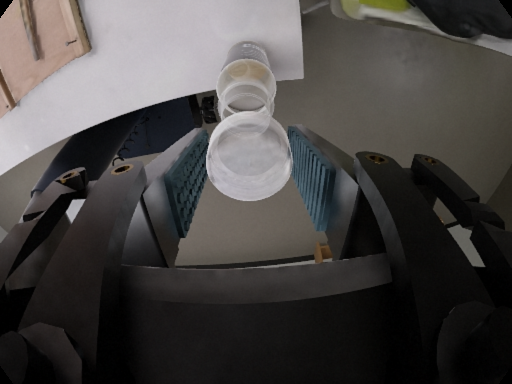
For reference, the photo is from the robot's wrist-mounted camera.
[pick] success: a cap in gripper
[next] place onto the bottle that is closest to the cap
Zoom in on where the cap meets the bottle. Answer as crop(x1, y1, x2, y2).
crop(200, 60, 350, 210)
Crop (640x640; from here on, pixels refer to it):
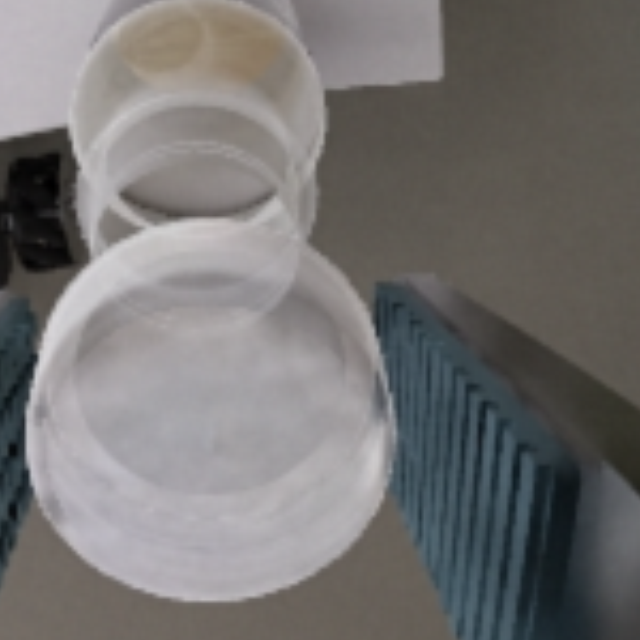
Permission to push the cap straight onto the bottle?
Not yet. Swing the cap's tail end 12° away from the camera, pivoting on its leading end. Shift the cap 1.7 mm left and 1.6 mm away from the camera. Then guide it straight on.
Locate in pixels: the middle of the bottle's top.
(195, 246)
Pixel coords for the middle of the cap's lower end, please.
(210, 380)
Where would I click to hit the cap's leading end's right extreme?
(378, 379)
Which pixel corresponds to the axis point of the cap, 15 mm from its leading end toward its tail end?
(210, 437)
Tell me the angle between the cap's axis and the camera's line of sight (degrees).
25
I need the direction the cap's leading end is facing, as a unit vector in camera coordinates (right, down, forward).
[-0.03, -0.59, 0.80]
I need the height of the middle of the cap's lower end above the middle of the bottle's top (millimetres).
37.9
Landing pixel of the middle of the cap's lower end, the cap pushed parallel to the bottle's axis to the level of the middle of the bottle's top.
(206, 237)
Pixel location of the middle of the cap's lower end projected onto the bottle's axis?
(196, 390)
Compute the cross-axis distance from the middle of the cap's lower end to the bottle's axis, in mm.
2.3
